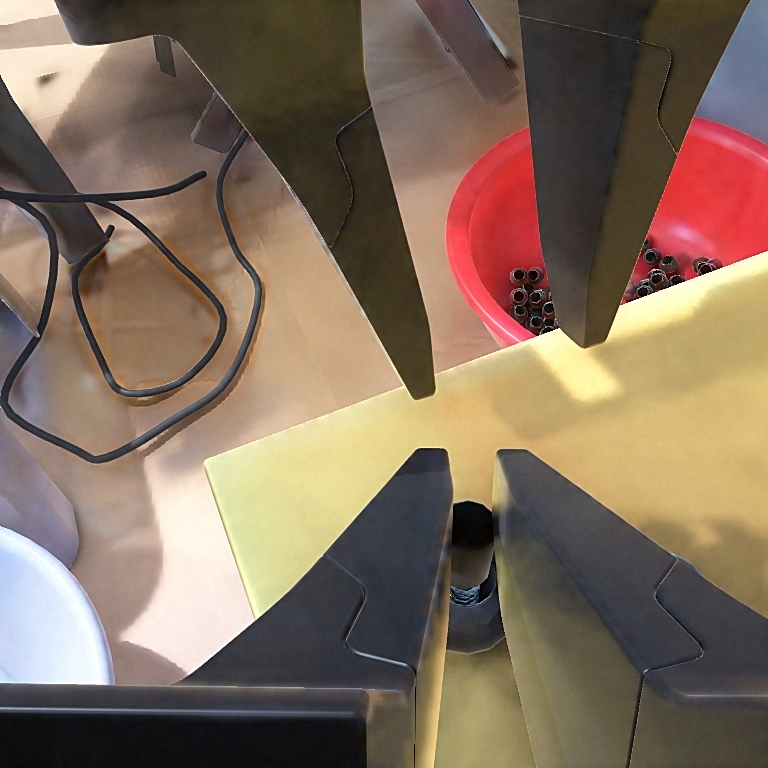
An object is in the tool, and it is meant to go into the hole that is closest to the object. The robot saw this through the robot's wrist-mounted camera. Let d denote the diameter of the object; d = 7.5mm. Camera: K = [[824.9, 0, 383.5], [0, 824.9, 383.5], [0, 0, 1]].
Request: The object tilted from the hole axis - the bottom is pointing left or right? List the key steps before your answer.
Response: Bottom at [463, 565]
10 mm back along its center line: [467, 533]
If it were straight, that would be at [465, 536]
The difference has a component of 2.6 px right
At about 7.45 px/mm, that's 2.6 / 7.45 = 0.3 mm
Its rear end leans asin(0.3 / 10) = 2° that way, so its bottom points left
Final answer: left

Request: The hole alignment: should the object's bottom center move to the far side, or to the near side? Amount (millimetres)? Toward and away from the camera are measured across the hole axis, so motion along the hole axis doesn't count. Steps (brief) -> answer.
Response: Bottom at [463, 565], hole at [465, 575]
Gap along the axis ≈ 4.2 mm
Pushed straight in, it lands at [462, 577]
Its miss has a component of 2.3 px to the near side
Scale that way ≈ 6.35 px/mm
Offset = 2.3 / 6.35 = 0.4 mm
Final answer: 0.4 mm to the far side

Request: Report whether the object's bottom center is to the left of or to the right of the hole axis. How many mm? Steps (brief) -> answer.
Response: Bottom at [463, 565], hole at [465, 575]
Gap along the axis ≈ 4.2 mm
Pushed straight in, it lands at [462, 577]
Its miss has a component of 3.0 px left
Scale that way ≈ 6.75 px/mm
Offset = 3.0 / 6.75 = 0.4 mm
Final answer: 0.4 mm left

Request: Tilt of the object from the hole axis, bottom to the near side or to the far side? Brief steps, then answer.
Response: Bottom at [463, 565]
10 mm back along its center line: [467, 533]
If it were straight, that would be at [465, 536]
The difference has a component of 2.7 px to the far side
At about 6.8 px/mm, that's 2.7 / 6.8 = 0.4 mm
Its rear end leans asin(0.4 / 10) = 2° that way, so its bottom points to the near side
Final answer: near side
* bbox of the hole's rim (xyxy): [435, 546, 495, 604]
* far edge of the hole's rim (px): [467, 546]
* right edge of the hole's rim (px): [496, 578]
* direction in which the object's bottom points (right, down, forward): [0.01, 0.61, 0.79]
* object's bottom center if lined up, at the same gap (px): [466, 563]
